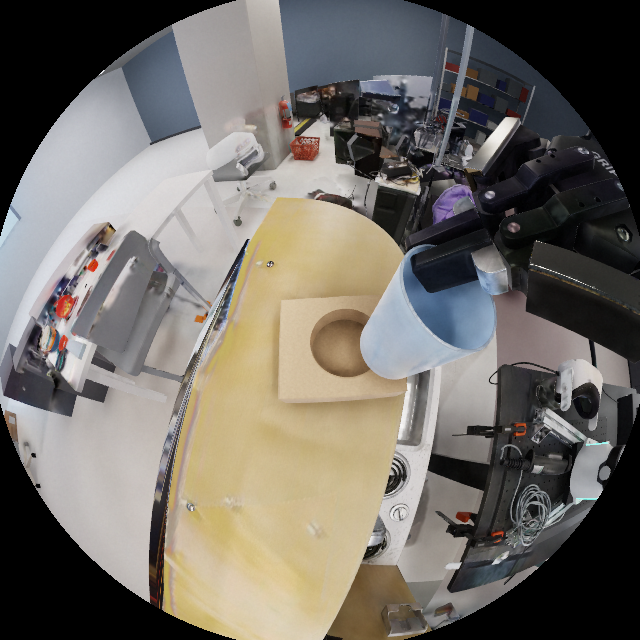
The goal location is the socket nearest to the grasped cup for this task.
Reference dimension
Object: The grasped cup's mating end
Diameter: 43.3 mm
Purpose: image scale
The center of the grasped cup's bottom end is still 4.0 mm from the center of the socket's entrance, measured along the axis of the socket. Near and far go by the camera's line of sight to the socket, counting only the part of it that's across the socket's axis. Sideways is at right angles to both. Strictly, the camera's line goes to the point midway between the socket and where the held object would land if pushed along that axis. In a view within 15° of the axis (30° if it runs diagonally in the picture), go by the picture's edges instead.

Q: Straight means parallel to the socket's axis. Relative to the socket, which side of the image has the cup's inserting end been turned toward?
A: Left
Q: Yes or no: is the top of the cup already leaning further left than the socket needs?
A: no
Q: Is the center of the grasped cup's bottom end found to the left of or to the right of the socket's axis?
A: Right
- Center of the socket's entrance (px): [346, 341]
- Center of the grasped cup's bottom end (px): [391, 346]
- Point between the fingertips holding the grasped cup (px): [415, 264]
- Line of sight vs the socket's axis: 21°
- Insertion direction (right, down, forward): [0.05, 0.44, 0.90]
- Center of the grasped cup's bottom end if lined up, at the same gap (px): [347, 338]
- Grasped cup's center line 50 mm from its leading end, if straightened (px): [418, 307]
